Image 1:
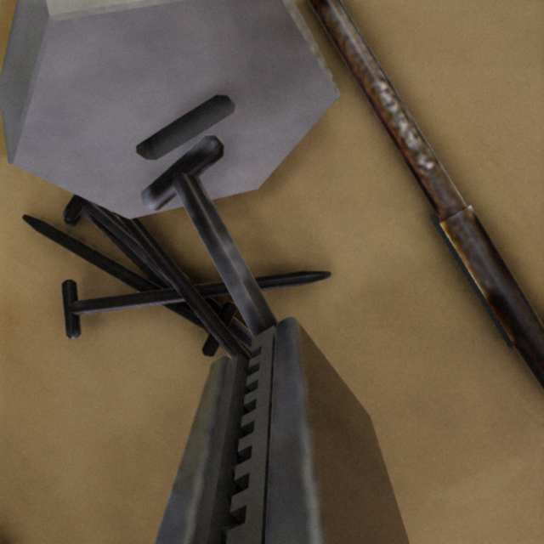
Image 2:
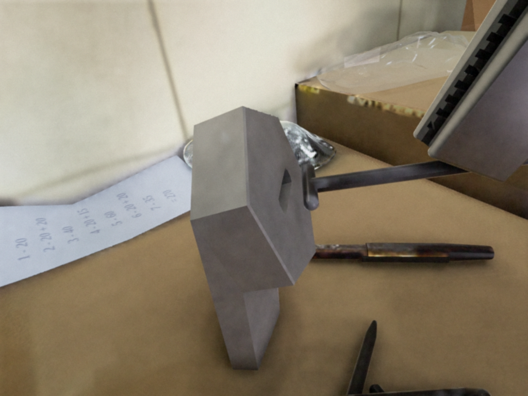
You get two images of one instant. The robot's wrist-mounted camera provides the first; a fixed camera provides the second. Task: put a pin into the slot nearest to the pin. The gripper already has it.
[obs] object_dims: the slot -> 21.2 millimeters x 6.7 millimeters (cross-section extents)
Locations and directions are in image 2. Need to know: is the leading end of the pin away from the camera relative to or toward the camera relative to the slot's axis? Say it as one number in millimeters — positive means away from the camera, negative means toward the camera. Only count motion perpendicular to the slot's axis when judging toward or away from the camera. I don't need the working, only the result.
-3

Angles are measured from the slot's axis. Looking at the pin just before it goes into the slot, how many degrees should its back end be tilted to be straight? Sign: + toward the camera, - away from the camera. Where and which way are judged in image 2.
+12°

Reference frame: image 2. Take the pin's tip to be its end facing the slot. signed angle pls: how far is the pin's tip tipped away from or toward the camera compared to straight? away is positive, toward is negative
-12°

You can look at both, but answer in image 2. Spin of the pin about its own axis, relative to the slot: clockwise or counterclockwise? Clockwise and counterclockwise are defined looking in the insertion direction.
Counterclockwise

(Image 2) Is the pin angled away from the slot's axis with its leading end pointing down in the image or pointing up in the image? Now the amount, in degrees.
Up, 7°

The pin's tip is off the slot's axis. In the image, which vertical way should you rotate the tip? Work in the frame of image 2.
Down

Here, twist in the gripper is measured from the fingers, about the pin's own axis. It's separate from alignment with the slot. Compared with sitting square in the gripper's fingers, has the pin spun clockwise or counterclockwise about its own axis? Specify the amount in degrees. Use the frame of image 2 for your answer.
Counterclockwise, 10°

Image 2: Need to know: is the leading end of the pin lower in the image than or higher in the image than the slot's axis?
Lower

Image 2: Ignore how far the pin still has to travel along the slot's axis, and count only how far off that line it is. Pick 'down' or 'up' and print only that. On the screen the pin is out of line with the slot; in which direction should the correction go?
up

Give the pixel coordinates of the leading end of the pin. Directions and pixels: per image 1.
(176, 163)

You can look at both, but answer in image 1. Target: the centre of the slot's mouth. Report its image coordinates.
(184, 129)

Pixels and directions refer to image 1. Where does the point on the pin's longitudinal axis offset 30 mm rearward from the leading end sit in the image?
(252, 304)

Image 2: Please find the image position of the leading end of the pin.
(302, 187)

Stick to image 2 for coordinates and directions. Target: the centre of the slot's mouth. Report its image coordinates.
(285, 189)

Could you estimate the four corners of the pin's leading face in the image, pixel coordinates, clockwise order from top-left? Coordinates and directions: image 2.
(300, 163), (301, 172), (305, 213), (303, 204)

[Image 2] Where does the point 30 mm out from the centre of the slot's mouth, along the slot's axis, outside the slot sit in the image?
(375, 165)

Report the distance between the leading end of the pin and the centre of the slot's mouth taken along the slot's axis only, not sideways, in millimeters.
7 mm

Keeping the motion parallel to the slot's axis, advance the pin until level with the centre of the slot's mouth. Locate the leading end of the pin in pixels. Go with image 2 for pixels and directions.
(283, 192)

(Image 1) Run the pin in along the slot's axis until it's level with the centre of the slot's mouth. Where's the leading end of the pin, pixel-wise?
(167, 134)
